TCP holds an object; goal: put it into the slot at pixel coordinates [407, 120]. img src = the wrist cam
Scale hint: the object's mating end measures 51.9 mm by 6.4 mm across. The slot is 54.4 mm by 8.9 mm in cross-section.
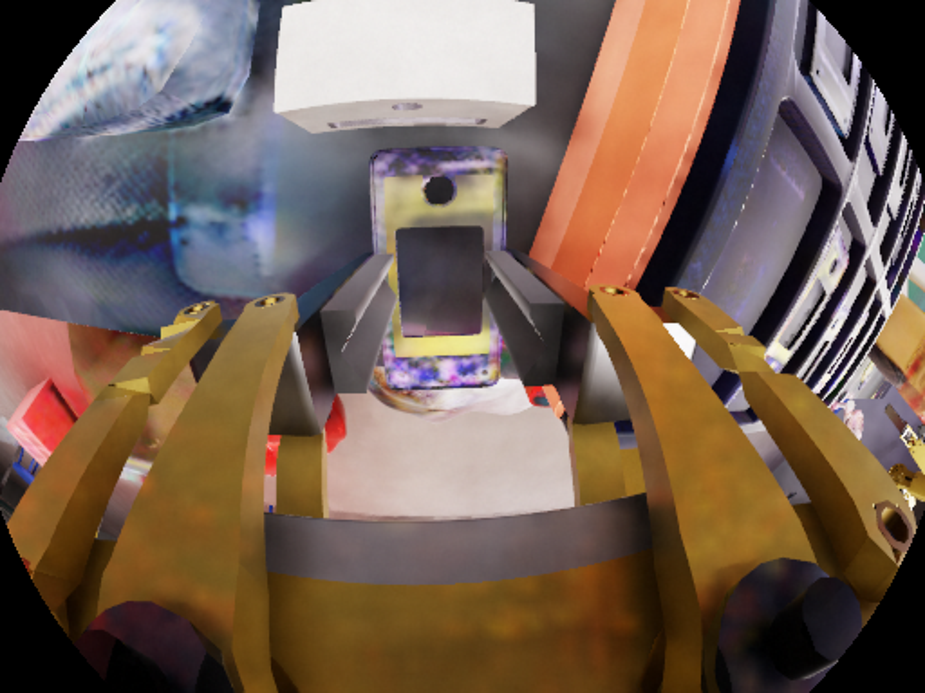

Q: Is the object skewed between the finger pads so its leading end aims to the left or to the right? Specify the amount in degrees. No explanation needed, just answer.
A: 0°
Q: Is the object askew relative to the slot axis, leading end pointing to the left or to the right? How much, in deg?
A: 1° left
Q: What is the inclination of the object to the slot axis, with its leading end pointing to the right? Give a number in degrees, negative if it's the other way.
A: -1
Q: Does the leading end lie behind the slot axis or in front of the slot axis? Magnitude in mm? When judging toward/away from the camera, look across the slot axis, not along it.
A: Unclear from this view: somewhere between 1 mm in front and 13 mm behind. I'd look again from closer, or from another side.
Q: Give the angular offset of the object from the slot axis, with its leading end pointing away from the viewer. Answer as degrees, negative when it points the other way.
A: 0
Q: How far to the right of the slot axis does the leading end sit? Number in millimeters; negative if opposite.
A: 12
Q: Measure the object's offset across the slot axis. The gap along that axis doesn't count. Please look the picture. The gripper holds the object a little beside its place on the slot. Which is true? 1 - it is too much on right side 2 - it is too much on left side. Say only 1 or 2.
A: 1
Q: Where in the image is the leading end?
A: x=438, y=147
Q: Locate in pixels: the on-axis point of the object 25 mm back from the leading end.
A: x=439, y=210
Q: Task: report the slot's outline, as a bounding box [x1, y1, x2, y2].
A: [332, 119, 482, 127]
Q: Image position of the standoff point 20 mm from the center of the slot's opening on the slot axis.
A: x=407, y=170
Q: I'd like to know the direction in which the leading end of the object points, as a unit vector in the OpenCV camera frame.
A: [0.00, -0.90, -0.44]
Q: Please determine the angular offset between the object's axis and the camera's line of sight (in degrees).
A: 82
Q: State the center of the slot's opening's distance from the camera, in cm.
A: 13.5 cm
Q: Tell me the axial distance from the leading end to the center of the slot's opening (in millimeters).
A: 11
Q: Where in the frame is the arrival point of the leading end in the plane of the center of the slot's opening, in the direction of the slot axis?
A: x=438, y=120
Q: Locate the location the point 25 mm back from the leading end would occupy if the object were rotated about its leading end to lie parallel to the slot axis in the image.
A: x=438, y=210
